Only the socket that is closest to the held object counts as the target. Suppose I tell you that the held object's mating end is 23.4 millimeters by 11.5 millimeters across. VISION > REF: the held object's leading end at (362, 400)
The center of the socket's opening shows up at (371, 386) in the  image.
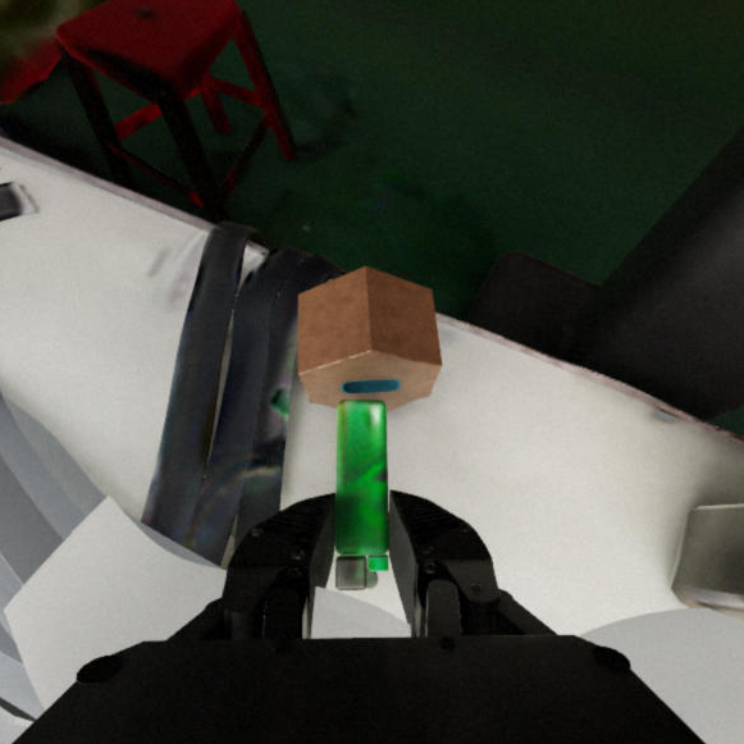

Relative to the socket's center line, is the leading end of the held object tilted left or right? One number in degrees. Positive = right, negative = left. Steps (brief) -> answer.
Leading end at (362, 400)
50 mm back along its center line: (360, 510)
If it were straight, that would be at (368, 509)
The difference has a component of 8.2 px left
At about 2.31 px/mm, that's 8.2 / 2.31 = 3.5 mm
Its back end leans asin(3.5 / 50) = 4° that way, so its leading end points right
So: +4

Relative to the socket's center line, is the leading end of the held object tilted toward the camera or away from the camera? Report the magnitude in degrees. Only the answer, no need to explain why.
toward, 4 degrees

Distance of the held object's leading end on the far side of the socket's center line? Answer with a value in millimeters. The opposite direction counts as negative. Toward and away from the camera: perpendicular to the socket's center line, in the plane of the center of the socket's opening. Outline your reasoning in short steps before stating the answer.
Leading end at (362, 400), socket at (371, 386)
Gap along the axis ≈ 6.0 mm
Pushed straight in, it lands at (361, 389)
Its miss has a component of 2.0 px away from the camera
Scale that way ≈ 0.8 px/mm
Offset = 2.0 / 0.8 = 2.5 mm
So: +2.5

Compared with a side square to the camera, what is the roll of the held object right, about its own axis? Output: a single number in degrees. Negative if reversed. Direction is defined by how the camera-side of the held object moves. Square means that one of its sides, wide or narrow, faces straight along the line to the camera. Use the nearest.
+1
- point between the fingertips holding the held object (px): (362, 521)
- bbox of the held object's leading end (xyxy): [339, 397, 384, 404]
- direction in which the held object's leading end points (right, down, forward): [0.00, -0.96, 0.28]
